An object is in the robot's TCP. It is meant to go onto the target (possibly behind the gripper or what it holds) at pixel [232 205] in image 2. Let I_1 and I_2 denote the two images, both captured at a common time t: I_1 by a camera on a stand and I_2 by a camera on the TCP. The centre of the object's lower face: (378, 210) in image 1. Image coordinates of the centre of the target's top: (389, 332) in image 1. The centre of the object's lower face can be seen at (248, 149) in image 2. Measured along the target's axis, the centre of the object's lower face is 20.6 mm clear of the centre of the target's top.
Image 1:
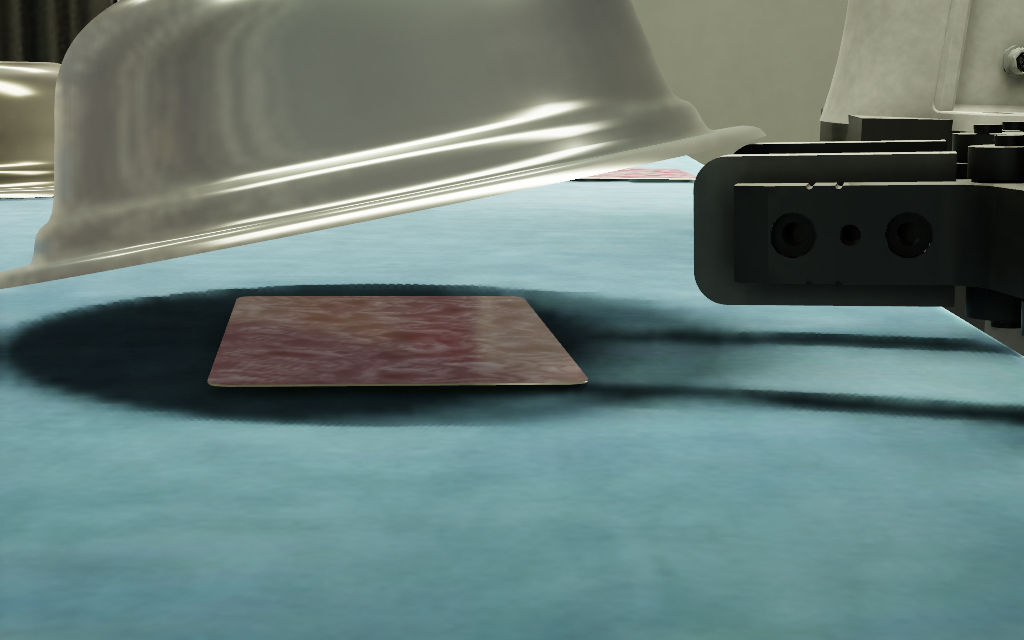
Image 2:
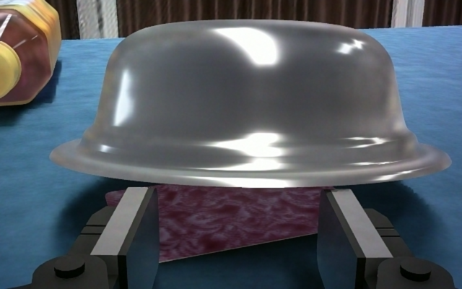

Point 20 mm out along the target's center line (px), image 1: (390, 217)
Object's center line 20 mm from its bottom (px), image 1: (355, 97)
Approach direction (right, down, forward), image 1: [-0.02, 0.99, 0.16]
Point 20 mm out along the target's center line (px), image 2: (232, 154)
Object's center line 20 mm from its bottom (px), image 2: (248, 94)
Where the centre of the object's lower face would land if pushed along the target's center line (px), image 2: (247, 201)
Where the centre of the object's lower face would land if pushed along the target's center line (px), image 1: (377, 326)
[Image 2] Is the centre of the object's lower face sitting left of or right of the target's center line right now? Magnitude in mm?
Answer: 5.7 mm right
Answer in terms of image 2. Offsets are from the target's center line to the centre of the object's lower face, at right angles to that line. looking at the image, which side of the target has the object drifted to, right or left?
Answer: right
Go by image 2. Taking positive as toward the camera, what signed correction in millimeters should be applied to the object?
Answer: +4.1 mm
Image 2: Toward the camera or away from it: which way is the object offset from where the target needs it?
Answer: Away
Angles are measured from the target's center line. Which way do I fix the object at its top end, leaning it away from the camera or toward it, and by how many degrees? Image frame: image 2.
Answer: Toward the camera, 12°
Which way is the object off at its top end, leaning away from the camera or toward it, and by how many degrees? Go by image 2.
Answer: Away from the camera, 12°
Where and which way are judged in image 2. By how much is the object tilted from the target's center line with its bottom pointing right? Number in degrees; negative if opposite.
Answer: -1
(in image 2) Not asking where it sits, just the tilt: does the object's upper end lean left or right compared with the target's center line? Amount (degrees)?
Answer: 1 deg right
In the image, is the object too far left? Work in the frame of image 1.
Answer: Yes
